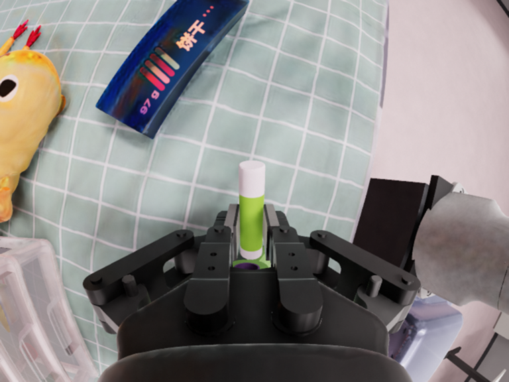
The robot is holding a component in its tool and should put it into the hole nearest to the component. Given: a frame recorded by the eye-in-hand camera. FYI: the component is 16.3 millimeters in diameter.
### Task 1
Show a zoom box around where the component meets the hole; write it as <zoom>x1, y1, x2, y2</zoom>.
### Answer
<zoom>160, 170, 300, 310</zoom>
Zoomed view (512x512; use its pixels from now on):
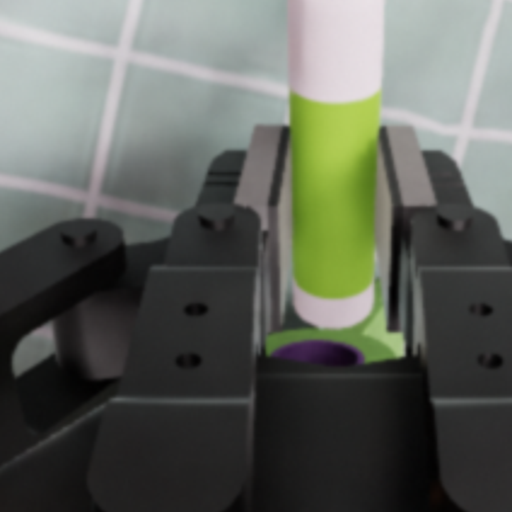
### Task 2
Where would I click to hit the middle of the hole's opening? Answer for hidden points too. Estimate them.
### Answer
[317, 358]
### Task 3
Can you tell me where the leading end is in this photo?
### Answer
[333, 304]
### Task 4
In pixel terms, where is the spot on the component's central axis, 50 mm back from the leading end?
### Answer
[334, 86]
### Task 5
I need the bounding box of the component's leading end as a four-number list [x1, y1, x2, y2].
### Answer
[293, 279, 372, 330]
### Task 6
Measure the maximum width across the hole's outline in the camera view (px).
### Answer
82 px
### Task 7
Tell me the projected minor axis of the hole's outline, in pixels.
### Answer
33 px
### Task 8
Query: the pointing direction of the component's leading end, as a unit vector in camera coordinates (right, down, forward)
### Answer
[-0.01, 0.90, 0.44]
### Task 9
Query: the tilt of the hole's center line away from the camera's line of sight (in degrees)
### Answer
66°
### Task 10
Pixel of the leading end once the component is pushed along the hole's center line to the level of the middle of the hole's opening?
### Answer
[333, 361]
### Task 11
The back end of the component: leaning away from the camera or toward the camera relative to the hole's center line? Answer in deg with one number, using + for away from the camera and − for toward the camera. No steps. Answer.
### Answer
-20
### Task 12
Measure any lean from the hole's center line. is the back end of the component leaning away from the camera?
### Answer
no
